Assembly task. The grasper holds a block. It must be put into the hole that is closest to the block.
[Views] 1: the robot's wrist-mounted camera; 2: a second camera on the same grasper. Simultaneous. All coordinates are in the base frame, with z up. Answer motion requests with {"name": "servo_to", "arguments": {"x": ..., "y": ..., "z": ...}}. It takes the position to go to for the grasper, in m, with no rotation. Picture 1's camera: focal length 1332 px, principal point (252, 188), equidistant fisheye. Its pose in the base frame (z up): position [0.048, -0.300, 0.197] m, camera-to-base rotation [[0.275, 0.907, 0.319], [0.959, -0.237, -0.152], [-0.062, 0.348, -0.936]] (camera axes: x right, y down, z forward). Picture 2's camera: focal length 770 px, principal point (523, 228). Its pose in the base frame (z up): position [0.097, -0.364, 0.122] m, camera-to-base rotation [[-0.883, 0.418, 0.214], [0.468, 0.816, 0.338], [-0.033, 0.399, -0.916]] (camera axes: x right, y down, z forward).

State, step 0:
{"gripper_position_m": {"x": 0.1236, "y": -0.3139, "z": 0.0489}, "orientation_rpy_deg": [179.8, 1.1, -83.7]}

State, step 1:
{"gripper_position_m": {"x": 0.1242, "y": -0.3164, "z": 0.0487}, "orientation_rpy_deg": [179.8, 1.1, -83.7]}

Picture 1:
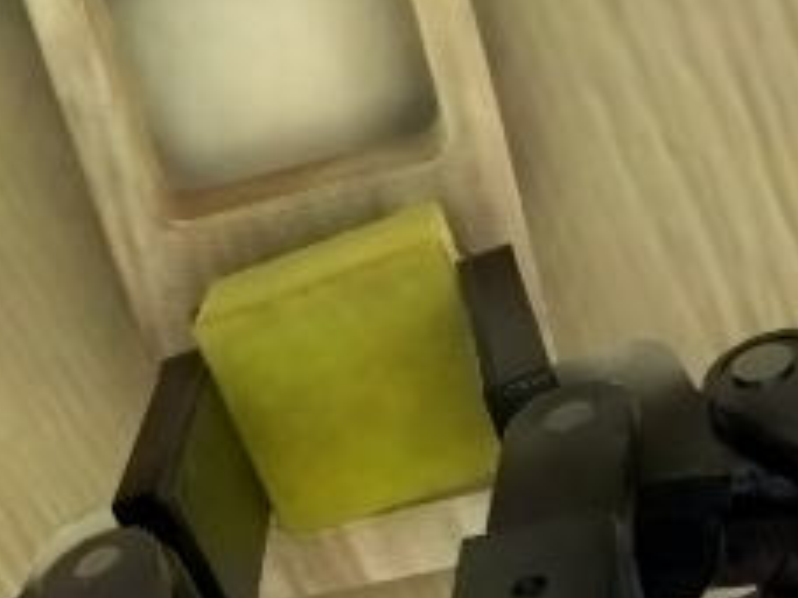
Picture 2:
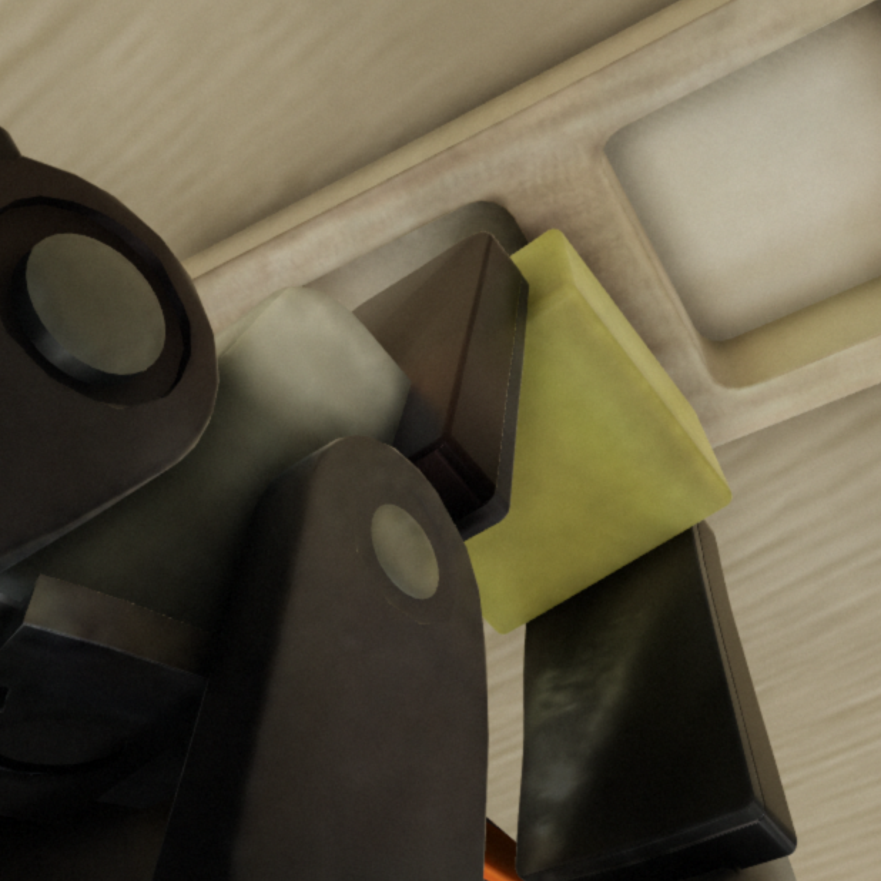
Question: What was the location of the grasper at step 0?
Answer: {"x": 0.1236, "y": -0.3139, "z": 0.0489}

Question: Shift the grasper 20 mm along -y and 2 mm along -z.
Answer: {"name": "servo_to", "arguments": {"x": 0.1242, "y": -0.3364, "z": 0.0467}}
